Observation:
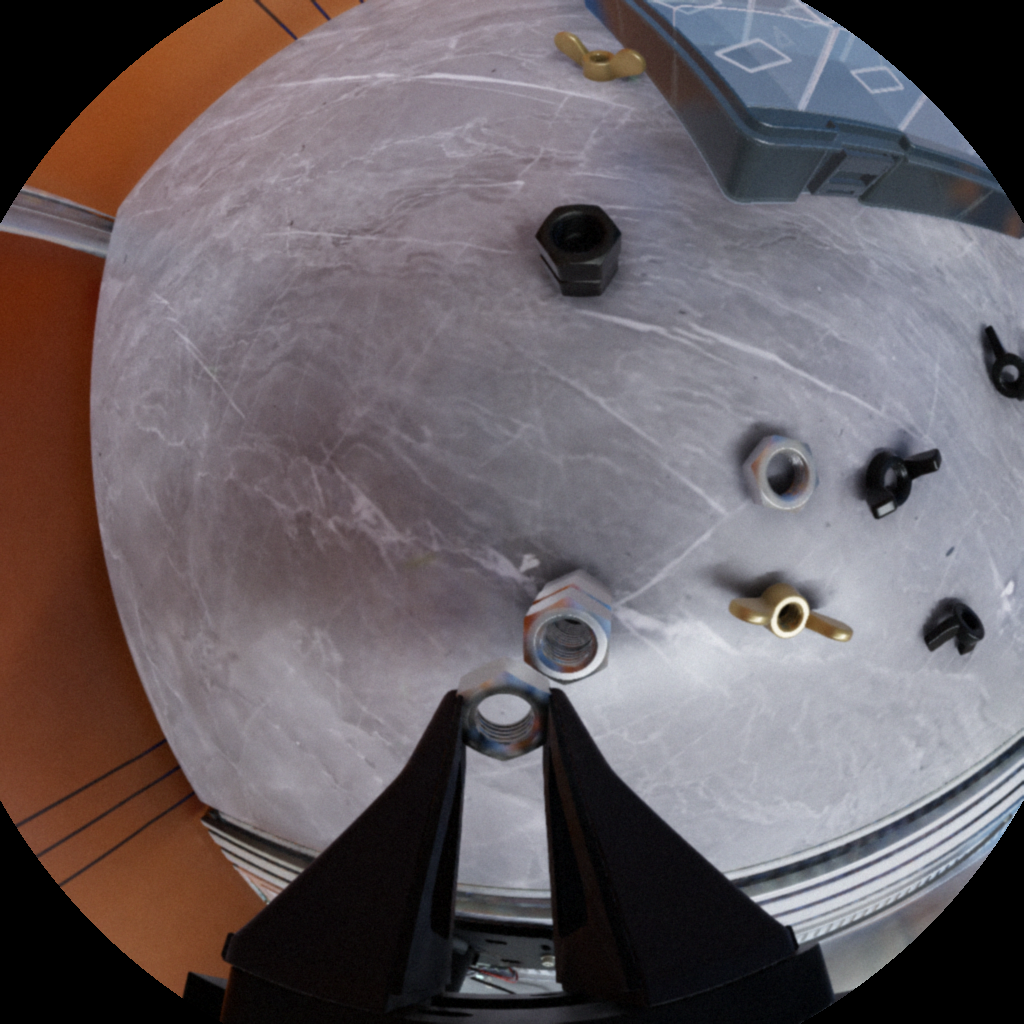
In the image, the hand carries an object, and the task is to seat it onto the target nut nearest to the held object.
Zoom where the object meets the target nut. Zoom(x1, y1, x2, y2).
zoom(420, 490, 750, 820)
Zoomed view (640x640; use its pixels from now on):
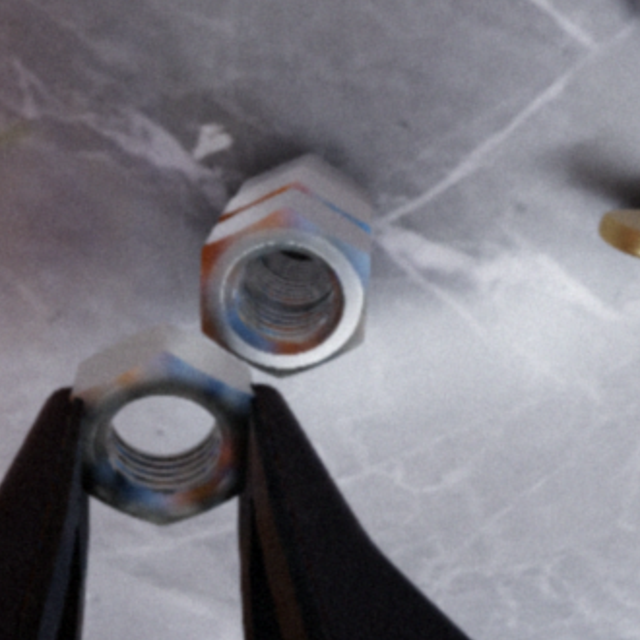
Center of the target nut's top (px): (280, 301)
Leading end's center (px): (162, 405)
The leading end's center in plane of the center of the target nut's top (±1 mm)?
No
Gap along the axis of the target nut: 8.8 mm
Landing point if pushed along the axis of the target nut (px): (178, 375)
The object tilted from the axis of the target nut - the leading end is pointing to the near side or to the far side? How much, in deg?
9° to the far side
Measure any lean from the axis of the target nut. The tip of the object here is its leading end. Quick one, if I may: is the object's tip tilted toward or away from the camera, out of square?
Away
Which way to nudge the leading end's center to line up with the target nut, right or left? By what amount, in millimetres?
9.6 mm right
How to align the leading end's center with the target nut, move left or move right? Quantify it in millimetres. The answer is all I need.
9.6 mm right
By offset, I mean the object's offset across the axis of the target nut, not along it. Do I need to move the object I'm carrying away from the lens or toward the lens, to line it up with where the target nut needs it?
I need to move it toward the lens.
